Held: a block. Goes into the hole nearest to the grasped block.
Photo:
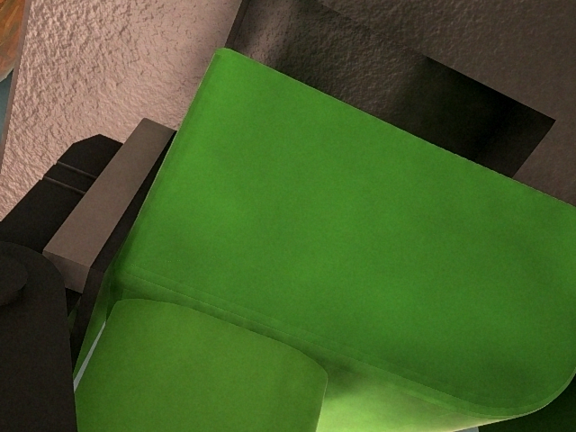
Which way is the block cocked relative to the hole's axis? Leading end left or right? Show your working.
Leading end at (336, 218)
30 mm back along its center line: (297, 364)
If it were straight, that would be at (326, 325)
The difference has a component of 26.5 px left
At about 6.23 px/mm, that's 26.5 / 6.23 = 4.3 mm
Its rear end leans asin(4.3 / 30) = 8° that way, so its leading end points right
Answer: Right
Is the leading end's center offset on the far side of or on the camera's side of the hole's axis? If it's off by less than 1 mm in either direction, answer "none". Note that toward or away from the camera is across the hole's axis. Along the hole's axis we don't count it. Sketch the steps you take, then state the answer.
Leading end at (336, 218), hole at (334, 181)
Gap along the axis ≈ 15.1 mm
Pushed straight in, it lands at (339, 180)
Its miss has a component of 1.1 px towards the camera
Scale that way ≈ 4.03 px/mm
Offset = 1.1 / 4.03 = 0.3 mm
Answer: none
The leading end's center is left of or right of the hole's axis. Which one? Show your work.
Leading end at (336, 218), hole at (334, 181)
Gap along the axis ≈ 15.1 mm
Pushed straight in, it lands at (339, 180)
Its miss has a component of 4.7 px right
Scale that way ≈ 4.63 px/mm
Offset = 4.7 / 4.63 = 1.0 mm
Answer: Right
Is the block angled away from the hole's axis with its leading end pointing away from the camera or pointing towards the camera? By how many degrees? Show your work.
Leading end at (336, 218)
30 mm back along its center line: (297, 364)
If it were straight, that would be at (326, 325)
The difference has a component of 55.8 px away from the camera
At about 4.46 px/mm, that's 55.8 / 4.46 = 12.5 mm
Its rear end leans asin(12.5 / 30) = 25° that way, so its leading end points towards the camera
Answer: Towards, 25°
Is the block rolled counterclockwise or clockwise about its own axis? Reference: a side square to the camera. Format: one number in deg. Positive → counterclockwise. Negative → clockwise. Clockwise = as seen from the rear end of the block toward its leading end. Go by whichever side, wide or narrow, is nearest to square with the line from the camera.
-14
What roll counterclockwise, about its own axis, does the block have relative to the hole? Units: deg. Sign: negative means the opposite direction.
+1
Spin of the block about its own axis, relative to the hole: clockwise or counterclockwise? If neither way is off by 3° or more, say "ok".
ok
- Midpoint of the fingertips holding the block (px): (339, 254)
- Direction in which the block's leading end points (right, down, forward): [0.26, -0.82, 0.51]
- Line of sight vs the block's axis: 58°
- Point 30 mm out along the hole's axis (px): (326, 266)
